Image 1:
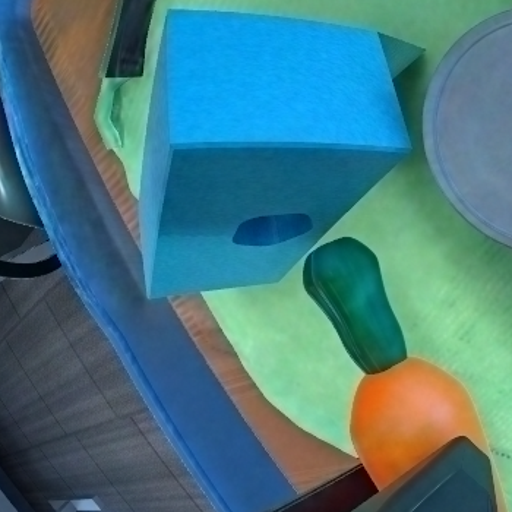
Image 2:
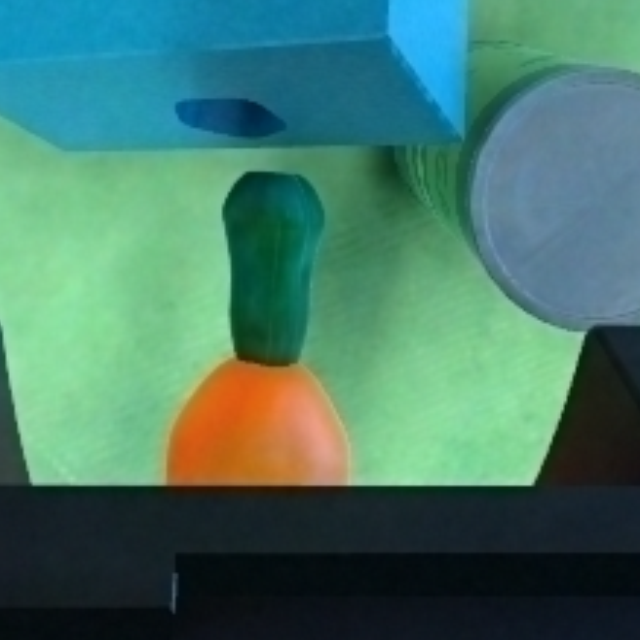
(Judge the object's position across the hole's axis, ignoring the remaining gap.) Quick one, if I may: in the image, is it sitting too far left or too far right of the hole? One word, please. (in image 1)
right

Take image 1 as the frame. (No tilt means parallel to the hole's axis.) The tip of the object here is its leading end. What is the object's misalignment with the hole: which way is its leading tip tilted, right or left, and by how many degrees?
Left, 13 degrees

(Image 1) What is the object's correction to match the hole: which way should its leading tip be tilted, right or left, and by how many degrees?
Right, 13 degrees

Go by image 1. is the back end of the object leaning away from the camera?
yes
